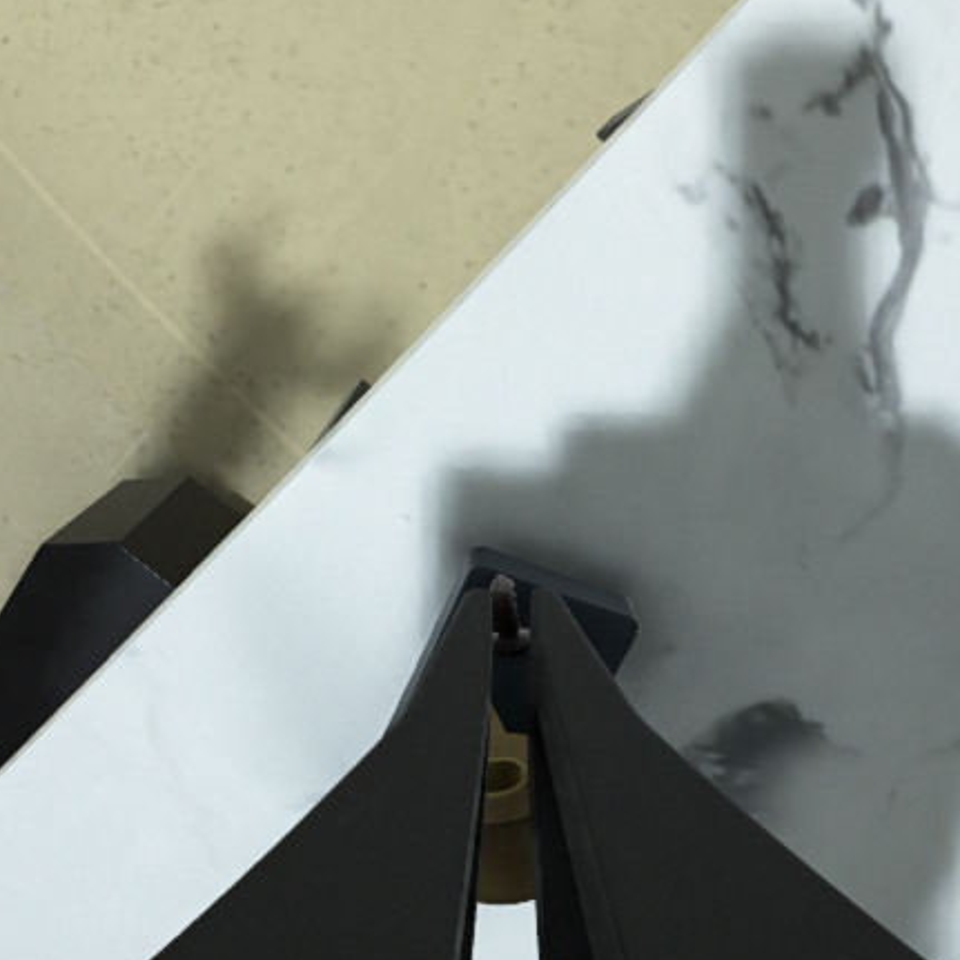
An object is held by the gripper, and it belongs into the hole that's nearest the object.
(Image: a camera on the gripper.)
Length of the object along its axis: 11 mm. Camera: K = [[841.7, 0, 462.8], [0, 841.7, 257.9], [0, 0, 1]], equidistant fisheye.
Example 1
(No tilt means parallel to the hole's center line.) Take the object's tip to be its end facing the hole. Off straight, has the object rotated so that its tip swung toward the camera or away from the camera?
Toward the camera
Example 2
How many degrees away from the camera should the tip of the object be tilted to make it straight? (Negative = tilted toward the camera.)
6°
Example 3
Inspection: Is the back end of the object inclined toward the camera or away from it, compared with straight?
The back end is inclined 6° away from the camera.
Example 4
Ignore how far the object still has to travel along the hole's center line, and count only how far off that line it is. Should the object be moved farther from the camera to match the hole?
Yes
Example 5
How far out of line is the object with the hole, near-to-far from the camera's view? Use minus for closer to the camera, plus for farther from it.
-4.2 mm
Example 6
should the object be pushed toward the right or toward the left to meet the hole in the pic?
toward the left
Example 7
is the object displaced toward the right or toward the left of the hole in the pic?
toward the right
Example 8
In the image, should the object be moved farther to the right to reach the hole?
No
